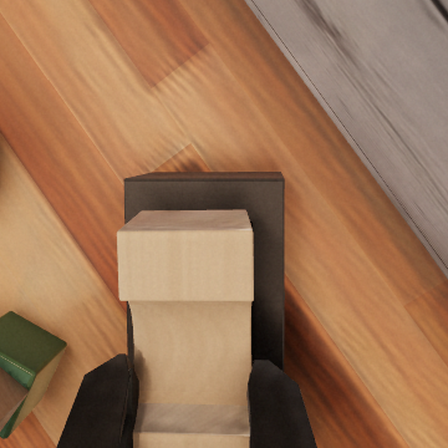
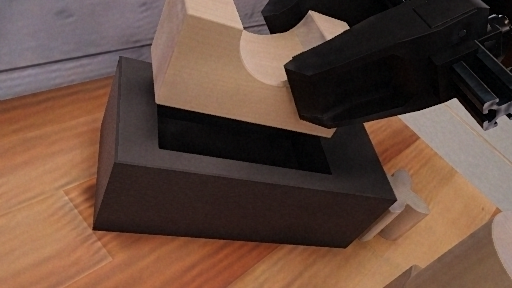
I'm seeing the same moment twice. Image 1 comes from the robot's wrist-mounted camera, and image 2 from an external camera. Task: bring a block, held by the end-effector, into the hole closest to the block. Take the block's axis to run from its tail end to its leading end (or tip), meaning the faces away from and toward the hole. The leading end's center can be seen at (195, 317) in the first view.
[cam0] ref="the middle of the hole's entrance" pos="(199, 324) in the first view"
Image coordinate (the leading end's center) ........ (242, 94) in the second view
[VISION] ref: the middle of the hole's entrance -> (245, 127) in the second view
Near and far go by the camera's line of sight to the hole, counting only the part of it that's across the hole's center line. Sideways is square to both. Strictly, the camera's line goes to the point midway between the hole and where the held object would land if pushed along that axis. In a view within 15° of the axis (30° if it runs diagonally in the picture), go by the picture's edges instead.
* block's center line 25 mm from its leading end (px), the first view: (188, 358)
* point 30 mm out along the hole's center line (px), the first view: (182, 369)
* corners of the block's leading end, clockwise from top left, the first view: (140, 210), (246, 209), (249, 423), (147, 420)
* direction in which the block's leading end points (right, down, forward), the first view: [0.09, -0.08, 0.99]
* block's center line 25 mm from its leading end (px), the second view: (273, 30)
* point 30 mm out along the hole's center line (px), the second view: (282, 63)
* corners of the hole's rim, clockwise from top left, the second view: (156, 79), (310, 112), (332, 175), (158, 148)
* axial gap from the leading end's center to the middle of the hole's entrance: 13.7 mm
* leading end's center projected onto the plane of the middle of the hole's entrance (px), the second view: (227, 122)
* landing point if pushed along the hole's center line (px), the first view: (202, 301)
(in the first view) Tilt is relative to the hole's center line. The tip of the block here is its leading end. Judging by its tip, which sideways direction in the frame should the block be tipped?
Right
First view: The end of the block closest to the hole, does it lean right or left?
It leans left.
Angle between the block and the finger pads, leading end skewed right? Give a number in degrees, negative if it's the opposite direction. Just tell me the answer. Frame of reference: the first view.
0
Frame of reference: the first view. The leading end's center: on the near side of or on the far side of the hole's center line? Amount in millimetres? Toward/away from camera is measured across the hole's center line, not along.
near side, 6.9 mm
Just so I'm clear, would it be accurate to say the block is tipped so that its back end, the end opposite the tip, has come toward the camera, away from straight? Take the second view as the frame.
No
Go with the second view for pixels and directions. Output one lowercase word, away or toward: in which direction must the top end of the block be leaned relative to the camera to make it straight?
toward
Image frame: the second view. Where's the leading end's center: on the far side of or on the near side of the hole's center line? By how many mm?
near side, 2.5 mm
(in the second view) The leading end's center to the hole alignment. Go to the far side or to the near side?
far side
